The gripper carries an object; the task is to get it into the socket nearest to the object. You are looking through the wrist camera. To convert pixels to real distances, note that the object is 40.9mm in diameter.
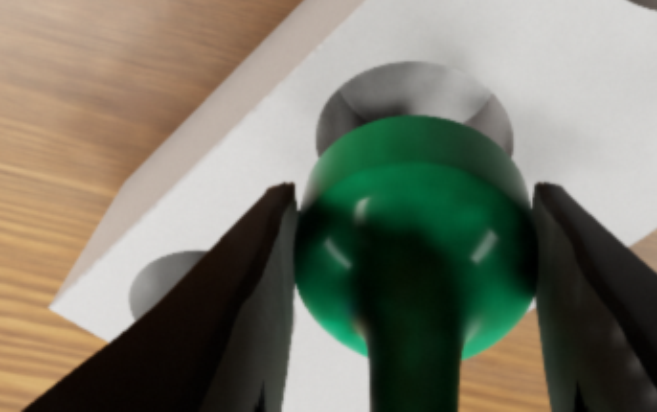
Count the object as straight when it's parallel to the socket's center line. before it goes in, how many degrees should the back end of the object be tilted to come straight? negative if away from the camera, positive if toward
-5°
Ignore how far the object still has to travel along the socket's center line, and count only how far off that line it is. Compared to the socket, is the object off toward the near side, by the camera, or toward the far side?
Toward the near side, 1.7 mm.
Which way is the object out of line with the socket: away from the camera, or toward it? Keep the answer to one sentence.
It is out of line toward the camera.
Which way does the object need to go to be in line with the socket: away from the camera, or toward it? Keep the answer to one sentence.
It needs to go away from the camera.
